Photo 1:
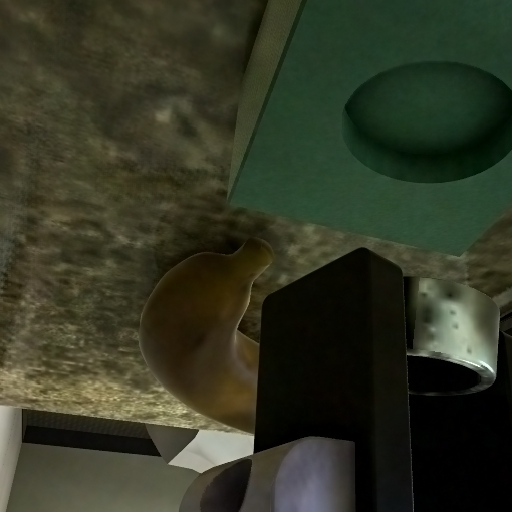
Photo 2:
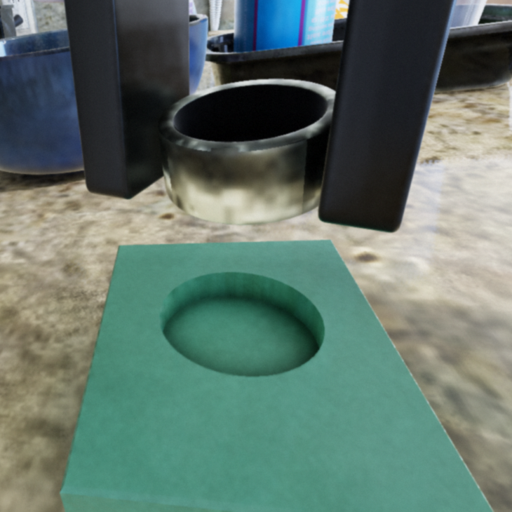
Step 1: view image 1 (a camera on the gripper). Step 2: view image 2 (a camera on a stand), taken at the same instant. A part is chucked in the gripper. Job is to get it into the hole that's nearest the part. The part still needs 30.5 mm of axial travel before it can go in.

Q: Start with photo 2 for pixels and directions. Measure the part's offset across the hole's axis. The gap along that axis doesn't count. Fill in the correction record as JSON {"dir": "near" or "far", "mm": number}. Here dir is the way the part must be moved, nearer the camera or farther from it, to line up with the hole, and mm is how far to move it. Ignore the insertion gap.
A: {"dir": "far", "mm": 4.9}

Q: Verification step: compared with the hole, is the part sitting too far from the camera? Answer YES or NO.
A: NO

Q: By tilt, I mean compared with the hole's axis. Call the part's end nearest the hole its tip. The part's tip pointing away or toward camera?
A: away

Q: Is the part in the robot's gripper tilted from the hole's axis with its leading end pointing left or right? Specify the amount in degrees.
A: 2.3° right
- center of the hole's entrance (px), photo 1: (431, 129)
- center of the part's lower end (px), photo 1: (421, 306)
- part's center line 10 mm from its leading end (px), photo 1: (415, 369)
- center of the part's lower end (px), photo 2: (246, 179)
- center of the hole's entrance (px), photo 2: (237, 316)
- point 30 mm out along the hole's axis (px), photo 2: (241, 170)
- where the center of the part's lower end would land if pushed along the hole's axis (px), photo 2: (240, 333)
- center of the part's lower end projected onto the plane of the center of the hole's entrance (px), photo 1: (419, 146)

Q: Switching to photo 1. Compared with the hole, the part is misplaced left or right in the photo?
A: Left

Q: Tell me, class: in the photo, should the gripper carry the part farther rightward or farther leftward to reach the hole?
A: It should carry it farther rightward.

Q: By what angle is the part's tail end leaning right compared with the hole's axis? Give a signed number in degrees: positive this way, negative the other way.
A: -6.2

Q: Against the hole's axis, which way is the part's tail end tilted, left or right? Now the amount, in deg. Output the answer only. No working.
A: 6.2° left
